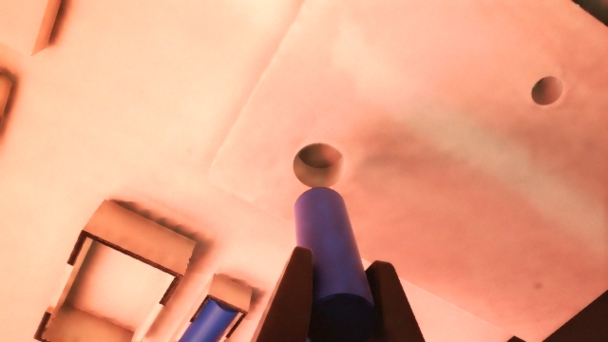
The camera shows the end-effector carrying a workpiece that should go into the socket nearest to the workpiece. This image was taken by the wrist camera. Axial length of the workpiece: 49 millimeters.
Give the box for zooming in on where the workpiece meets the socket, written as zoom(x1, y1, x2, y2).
zoom(150, 22, 470, 342)
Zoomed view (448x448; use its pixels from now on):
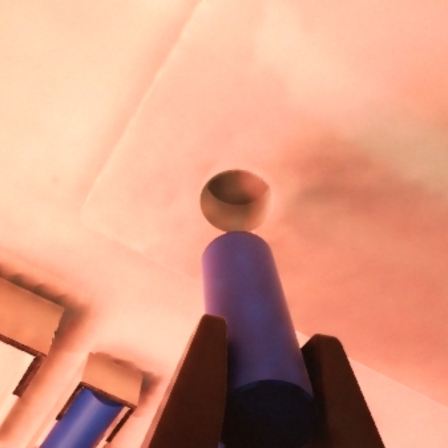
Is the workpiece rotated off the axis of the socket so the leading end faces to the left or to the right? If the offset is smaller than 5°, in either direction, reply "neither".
Left
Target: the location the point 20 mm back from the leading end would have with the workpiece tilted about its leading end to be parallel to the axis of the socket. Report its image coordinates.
(235, 322)
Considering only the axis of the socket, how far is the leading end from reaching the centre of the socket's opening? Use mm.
19.9 mm
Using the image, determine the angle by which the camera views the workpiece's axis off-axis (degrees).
30
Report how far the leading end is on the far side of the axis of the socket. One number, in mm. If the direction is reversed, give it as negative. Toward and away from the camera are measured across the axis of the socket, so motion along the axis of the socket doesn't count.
3.6
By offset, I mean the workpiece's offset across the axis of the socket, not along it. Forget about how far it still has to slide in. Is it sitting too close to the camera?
No
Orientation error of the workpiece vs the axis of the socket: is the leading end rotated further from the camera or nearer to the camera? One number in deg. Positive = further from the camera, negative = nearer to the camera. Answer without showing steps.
5
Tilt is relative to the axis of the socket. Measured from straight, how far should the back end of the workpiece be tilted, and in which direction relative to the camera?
5°, away from the camera
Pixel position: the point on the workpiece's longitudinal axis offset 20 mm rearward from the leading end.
(246, 314)
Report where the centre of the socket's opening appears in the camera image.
(236, 202)
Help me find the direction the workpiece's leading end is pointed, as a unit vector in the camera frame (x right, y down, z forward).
[-0.06, -0.42, 0.91]
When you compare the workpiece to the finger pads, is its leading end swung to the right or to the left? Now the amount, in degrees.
0°
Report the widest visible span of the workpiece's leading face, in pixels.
73
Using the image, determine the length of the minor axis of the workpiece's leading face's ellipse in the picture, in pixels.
64
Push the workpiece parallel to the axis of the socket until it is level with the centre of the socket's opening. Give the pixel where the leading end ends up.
(238, 215)
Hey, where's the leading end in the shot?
(237, 262)
